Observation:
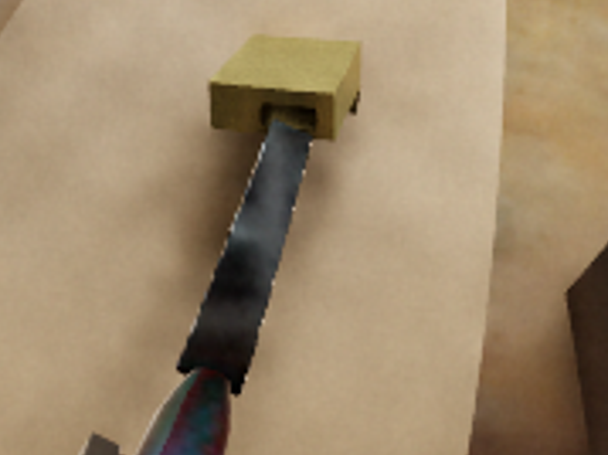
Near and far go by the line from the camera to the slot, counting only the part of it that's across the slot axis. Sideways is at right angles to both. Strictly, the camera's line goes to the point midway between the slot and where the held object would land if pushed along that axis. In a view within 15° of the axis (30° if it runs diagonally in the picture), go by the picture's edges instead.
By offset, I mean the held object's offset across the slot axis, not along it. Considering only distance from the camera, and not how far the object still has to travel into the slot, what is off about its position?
It is too far from the camera

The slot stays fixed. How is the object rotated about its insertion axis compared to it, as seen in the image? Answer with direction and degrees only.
clockwise 25 degrees

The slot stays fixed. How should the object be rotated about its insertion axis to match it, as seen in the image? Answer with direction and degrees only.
counterclockwise 25 degrees

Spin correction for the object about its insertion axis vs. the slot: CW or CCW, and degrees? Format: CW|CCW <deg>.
CCW 25

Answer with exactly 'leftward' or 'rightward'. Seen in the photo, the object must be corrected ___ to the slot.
leftward

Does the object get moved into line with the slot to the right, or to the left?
left

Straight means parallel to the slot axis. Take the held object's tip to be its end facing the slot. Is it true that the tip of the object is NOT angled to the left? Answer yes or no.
no

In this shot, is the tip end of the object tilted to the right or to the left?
It's tilted to the left.

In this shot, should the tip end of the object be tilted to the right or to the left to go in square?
It should be tilted to the right.
